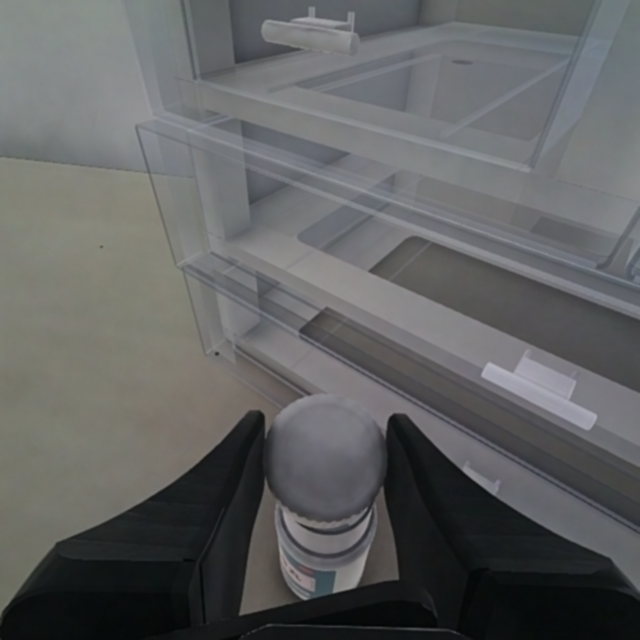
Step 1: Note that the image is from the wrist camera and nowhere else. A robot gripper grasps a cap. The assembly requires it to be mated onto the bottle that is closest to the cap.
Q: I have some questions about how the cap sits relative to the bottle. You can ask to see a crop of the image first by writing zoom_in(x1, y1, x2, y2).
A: zoom_in(210, 340, 430, 560)
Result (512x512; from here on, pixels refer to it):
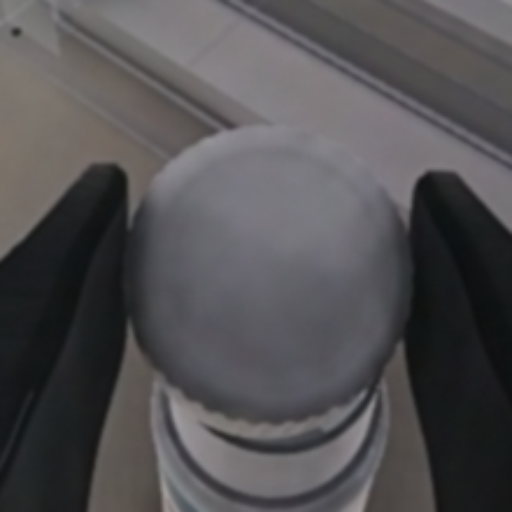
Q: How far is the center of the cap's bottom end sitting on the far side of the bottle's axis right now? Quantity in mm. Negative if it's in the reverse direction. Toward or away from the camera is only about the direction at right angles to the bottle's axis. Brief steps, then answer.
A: Leading end at [262, 294], bottle at [275, 337]
Gap along the axis ≈ 7.1 mm
Pushed straight on, it lands at [260, 318]
Its miss has a component of 17.8 px further from the camera
Scale that way ≈ 6.86 px/mm
Offset = 17.8 / 6.86 = 2.6 mm
So: 2.6
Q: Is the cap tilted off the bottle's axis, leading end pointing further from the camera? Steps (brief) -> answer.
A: If it were straight, the cap would be seen about 27° from end-on
It's seen about 12° from end-on
Its tail end leans 27 - 12 = 15° nearer to the camera, so its leading end points further from the camera
So: Yes
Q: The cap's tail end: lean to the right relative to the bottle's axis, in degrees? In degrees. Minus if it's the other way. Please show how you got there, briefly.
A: Leading end at [262, 294]
10 mm back along its center line: [265, 276]
If it were straight, that would be at [264, 256]
The difference has a component of 2.7 px to the right
At about 7.76 px/mm, that's 2.7 / 7.76 = 0.3 mm
Its tail end leans asin(0.3 / 10) = 2° that way, so its leading end points to the left
So: 2
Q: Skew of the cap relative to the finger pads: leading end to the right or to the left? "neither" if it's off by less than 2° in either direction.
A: neither
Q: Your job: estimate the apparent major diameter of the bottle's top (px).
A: 221
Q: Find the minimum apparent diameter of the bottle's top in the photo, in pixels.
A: 213
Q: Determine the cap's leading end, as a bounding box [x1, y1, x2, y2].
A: [131, 168, 391, 439]
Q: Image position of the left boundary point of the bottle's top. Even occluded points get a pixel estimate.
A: [166, 327]
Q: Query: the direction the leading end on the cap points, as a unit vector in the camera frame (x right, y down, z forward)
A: [-0.04, 0.53, 0.85]
